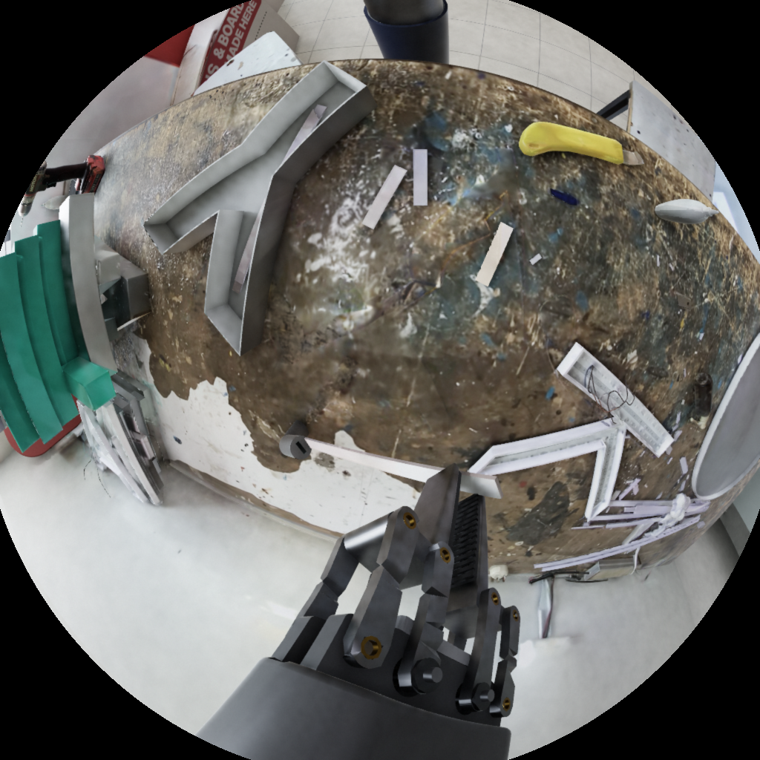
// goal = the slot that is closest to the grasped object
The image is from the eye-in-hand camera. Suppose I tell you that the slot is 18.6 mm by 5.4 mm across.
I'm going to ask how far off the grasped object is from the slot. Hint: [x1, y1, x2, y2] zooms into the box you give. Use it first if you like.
[260, 390, 360, 490]
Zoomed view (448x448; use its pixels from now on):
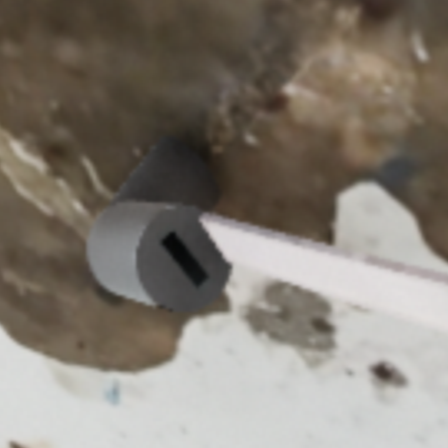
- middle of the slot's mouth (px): (185, 259)
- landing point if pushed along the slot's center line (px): (194, 234)
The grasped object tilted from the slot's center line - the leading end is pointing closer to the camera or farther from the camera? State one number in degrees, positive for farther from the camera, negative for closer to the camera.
2
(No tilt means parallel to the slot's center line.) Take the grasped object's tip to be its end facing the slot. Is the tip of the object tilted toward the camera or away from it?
away
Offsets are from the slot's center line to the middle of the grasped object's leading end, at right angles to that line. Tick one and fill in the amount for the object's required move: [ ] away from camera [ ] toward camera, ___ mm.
Toward camera, 2.0 mm
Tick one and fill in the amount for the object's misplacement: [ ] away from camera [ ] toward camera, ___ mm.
Away from camera, 2.0 mm
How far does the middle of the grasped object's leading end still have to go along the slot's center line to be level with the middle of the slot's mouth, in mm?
Hard to tell from this far: about 0 to 29 mm. A closer look would settle it.
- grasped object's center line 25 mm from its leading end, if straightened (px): (252, 242)
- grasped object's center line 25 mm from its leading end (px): (249, 247)
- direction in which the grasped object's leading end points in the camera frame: [-0.58, 0.09, 0.81]
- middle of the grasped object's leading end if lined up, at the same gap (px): (206, 263)
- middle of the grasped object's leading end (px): (216, 237)
